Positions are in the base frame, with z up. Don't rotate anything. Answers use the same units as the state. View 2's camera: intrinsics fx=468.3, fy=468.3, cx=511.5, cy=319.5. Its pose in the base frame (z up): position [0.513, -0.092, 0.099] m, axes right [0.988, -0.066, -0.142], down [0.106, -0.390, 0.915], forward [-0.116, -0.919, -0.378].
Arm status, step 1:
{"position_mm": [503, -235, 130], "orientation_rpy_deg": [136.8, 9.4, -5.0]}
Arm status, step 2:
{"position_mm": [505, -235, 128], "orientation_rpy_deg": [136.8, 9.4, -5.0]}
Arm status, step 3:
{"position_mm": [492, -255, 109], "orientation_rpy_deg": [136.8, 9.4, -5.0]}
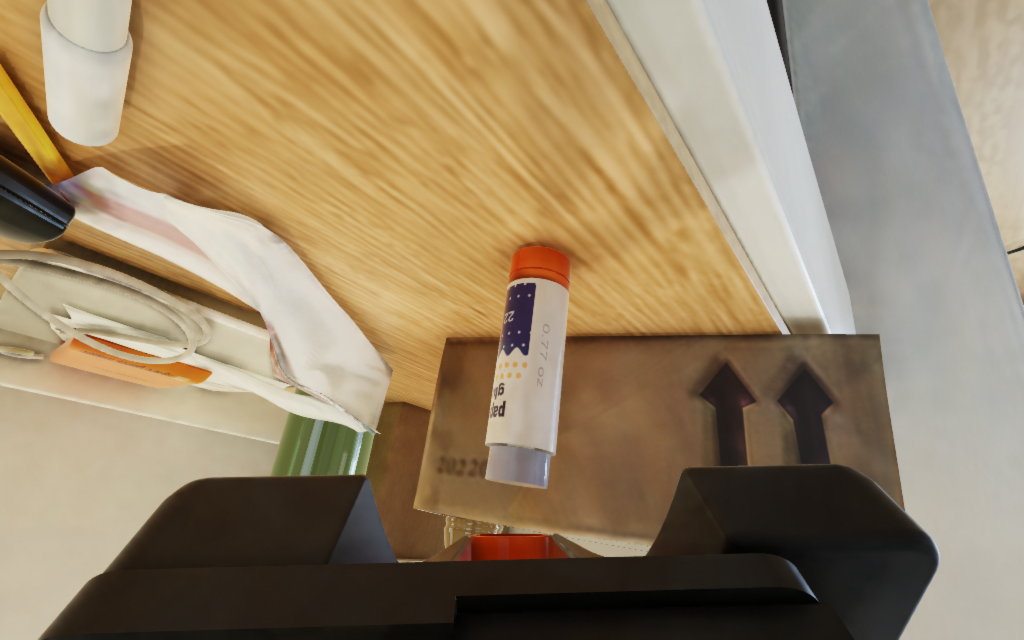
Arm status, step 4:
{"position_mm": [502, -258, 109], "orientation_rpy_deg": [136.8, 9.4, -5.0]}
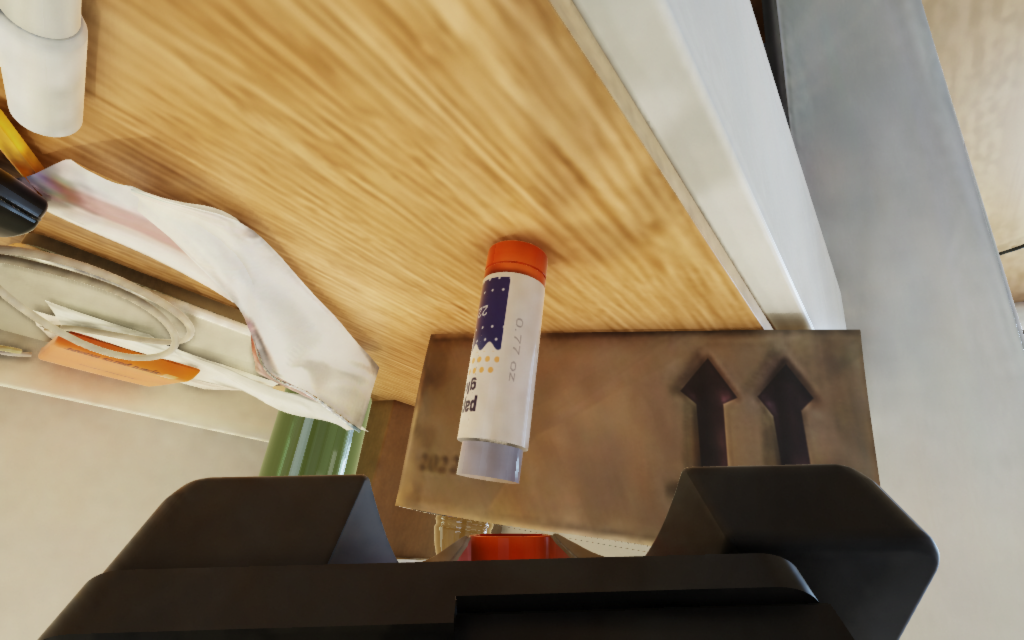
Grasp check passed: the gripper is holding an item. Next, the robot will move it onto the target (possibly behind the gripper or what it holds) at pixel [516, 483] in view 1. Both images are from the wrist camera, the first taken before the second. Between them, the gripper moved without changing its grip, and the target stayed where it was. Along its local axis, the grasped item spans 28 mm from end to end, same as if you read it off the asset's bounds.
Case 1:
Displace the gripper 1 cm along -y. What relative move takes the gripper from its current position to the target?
[0, -10, 0]
